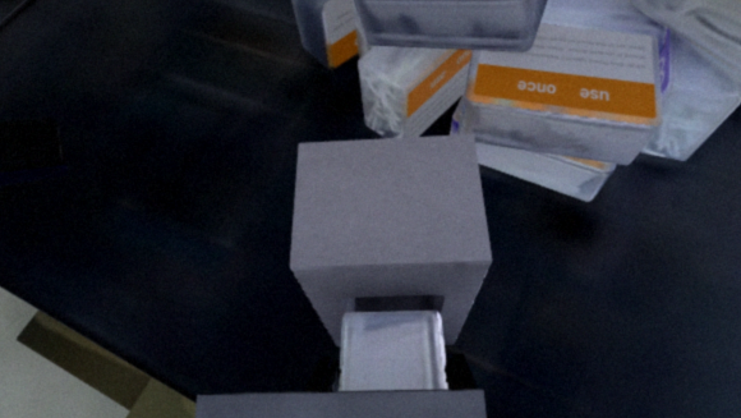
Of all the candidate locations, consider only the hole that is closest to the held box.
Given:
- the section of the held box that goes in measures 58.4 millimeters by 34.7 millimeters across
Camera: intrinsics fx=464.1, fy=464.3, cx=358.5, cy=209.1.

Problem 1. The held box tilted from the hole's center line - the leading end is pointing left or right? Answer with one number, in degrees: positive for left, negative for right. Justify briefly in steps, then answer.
Leading end at (394, 341)
10 mm back along its center line: (395, 366)
If it were straight, that would be at (395, 368)
The difference has a component of 0.2 px left
At about 2.64 px/mm, that's 0.2 / 2.64 = 0.1 mm
Its back end leans asin(0.1 / 10) = 1° that way, so its leading end points right
So: -1

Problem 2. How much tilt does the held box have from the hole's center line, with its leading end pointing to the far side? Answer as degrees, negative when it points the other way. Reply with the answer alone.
13

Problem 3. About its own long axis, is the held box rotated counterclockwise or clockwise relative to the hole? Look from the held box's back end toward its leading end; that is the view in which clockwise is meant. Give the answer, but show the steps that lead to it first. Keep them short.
Across its leading end, its midline runs from (352, 343) to (436, 340)
Matched to the hole, that would run from (352, 342) to (436, 341)
So it's rolled about 2° counterclockwise
So: Counterclockwise

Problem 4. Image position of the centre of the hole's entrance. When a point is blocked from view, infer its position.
(393, 318)

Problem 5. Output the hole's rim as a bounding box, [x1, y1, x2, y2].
[339, 294, 445, 336]

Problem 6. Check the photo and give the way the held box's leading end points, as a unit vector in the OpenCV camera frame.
[0.02, -0.75, 0.66]

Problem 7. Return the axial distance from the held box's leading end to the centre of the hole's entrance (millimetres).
9.8

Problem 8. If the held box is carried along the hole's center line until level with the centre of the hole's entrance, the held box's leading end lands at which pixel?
(393, 317)
